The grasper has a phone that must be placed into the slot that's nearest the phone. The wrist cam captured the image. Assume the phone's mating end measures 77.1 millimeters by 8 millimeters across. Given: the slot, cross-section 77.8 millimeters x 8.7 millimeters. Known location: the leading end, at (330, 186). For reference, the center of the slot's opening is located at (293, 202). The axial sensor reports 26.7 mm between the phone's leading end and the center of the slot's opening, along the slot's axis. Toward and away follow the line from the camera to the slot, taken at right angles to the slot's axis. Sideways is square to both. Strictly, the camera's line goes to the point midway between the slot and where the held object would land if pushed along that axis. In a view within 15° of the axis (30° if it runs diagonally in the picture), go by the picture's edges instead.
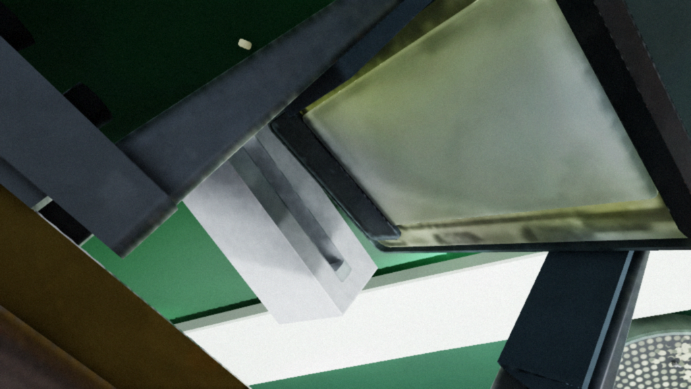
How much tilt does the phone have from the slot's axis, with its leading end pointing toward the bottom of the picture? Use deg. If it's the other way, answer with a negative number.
-6

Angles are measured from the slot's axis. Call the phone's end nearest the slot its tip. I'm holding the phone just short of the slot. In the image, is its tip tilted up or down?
Up

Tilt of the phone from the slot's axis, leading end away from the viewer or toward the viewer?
away

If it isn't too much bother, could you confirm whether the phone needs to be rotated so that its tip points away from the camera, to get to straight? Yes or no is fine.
No

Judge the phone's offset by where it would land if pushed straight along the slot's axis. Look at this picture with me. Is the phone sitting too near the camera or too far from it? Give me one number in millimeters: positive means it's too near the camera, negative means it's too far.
-0.9 mm

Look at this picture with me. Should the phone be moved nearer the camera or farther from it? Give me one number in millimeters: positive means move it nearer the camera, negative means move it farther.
+0.9 mm

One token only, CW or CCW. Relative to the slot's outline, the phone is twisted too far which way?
CCW

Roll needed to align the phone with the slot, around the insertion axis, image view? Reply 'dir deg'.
cw 10

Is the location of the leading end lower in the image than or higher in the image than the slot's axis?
lower

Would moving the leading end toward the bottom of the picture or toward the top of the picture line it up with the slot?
up
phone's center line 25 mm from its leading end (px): (365, 176)
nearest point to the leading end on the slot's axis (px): (327, 184)
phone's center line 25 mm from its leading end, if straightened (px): (370, 166)
